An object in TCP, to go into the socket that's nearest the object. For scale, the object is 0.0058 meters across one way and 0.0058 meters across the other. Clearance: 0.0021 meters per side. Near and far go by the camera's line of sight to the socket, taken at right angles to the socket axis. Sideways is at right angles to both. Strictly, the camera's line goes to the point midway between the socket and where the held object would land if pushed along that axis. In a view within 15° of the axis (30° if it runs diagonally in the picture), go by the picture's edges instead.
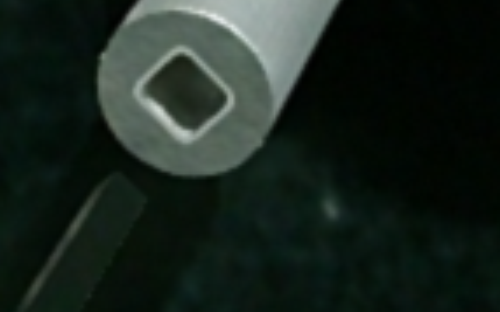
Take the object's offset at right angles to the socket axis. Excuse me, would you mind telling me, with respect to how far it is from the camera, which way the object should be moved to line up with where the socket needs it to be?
Nearer the camera
